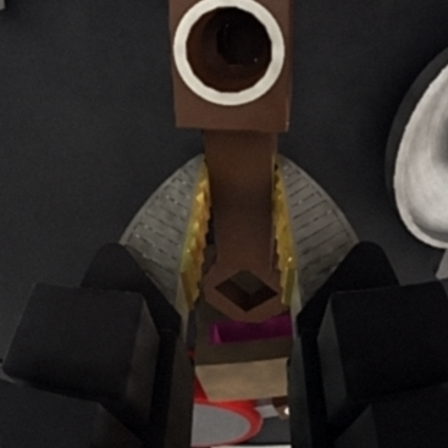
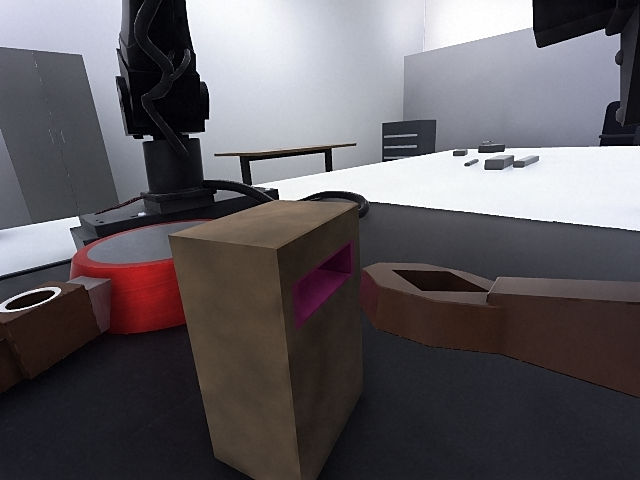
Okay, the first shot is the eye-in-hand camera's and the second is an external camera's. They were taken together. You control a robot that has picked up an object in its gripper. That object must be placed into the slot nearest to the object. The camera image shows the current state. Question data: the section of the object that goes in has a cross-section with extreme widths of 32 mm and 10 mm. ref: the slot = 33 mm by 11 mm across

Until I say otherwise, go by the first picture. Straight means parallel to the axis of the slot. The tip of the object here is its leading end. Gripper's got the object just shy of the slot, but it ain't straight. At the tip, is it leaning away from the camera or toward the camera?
Toward
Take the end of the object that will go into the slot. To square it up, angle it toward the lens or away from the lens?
Away from the lens
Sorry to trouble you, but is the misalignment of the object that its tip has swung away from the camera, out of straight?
No
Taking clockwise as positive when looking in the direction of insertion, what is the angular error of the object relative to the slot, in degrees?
11°
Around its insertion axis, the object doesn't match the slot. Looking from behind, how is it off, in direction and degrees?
Clockwise by 11°
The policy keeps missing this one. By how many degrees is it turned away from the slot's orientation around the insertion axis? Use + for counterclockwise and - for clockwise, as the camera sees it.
-11°
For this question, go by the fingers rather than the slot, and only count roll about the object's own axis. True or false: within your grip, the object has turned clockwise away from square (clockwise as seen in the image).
True
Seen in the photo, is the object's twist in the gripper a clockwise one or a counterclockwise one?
It's a clockwise twist.
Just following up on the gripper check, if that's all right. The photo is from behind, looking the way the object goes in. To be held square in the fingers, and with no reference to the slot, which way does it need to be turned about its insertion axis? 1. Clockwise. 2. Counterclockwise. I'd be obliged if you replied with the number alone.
2
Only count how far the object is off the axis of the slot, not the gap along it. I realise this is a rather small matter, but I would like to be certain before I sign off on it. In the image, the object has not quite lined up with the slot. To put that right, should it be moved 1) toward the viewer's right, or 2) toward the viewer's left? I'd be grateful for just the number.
1
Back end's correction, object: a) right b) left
b
